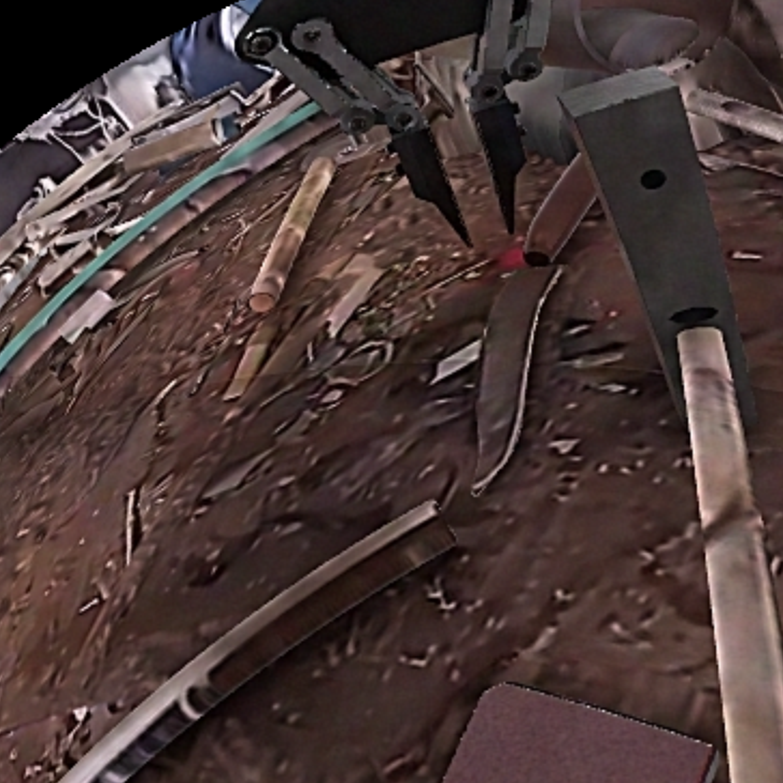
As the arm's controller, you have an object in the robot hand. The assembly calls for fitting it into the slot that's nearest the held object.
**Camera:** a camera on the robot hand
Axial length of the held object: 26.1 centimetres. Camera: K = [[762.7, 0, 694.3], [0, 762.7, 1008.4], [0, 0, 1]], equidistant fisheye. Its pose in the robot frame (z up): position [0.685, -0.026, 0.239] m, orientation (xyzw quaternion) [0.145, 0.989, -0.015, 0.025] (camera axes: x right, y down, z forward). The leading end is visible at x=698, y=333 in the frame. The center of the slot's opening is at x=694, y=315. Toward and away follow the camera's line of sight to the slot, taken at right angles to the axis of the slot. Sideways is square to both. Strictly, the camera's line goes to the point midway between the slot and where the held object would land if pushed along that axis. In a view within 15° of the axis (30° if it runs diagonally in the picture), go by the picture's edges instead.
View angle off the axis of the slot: 39°
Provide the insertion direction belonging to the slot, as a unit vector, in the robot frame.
[0.00, -1.00, 0.00]
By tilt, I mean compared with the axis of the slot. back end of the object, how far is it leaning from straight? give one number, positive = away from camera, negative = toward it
-15°
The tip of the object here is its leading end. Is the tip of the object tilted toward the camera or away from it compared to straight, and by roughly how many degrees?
Away from the camera, 15°
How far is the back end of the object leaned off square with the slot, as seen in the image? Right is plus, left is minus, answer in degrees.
-8°
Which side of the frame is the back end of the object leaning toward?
Left
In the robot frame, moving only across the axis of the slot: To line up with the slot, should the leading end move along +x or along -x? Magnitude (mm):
-x, 1.8 mm
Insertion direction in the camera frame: [-0.29, -0.96, 0.04]
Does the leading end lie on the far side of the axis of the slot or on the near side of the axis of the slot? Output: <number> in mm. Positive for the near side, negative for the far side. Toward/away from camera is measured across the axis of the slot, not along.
0.7
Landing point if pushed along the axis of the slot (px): x=688, y=315
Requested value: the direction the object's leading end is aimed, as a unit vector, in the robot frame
[-0.20, -0.96, -0.20]
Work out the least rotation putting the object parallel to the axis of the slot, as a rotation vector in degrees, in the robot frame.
[-11, 0, 12]
